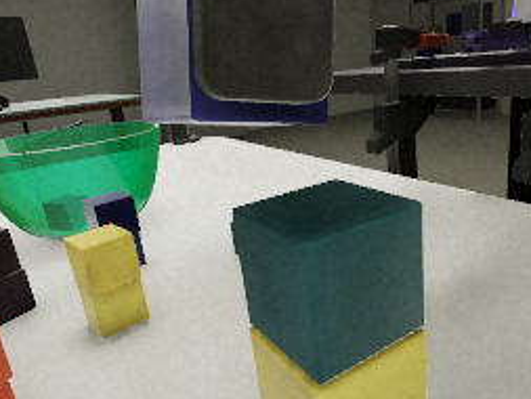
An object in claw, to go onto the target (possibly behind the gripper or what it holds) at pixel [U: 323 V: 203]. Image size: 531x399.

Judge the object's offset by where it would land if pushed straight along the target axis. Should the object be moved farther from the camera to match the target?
No

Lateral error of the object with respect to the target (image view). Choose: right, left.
Left

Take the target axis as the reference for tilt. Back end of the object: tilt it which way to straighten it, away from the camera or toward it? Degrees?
Toward the camera, 8.8°

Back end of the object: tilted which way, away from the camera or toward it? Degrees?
Away from the camera, 8.8°

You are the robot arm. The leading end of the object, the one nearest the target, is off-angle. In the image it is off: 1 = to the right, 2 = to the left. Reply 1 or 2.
2

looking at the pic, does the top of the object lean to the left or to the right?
right

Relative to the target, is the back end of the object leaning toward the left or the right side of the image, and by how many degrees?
Toward the right side, 6.6 degrees
